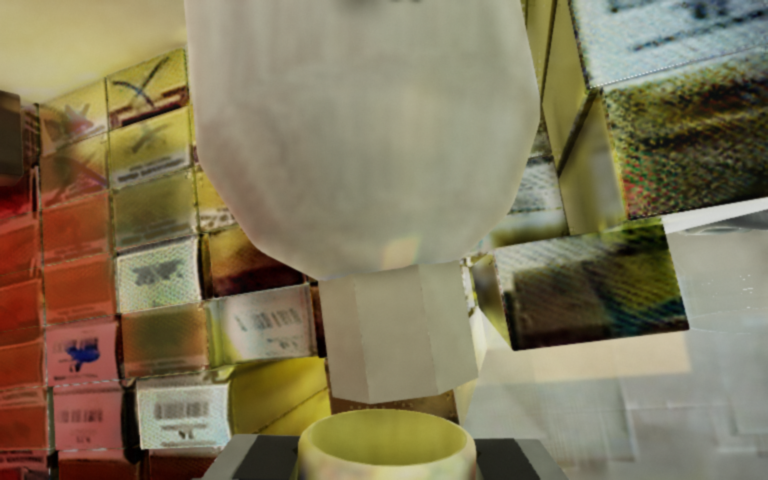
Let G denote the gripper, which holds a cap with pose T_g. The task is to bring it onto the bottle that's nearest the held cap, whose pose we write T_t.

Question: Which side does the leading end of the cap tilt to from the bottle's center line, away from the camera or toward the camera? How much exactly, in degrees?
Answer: 0°

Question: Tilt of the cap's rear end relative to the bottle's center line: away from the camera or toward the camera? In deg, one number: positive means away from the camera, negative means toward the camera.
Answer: 0

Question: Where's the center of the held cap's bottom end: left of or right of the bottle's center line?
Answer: Left

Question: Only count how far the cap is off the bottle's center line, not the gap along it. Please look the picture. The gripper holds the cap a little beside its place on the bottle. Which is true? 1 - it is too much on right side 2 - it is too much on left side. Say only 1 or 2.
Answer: 2

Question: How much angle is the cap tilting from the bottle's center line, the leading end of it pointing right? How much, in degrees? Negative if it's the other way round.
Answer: 10

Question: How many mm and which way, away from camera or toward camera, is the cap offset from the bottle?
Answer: 3 mm away from the camera.
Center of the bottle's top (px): (405, 380)
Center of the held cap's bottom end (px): (387, 432)
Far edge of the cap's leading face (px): (385, 407)
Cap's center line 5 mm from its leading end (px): (386, 459)
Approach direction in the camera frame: [-0.15, -0.98, 0.12]
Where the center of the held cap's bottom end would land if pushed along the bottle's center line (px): (379, 380)
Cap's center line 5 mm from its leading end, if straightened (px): (390, 459)
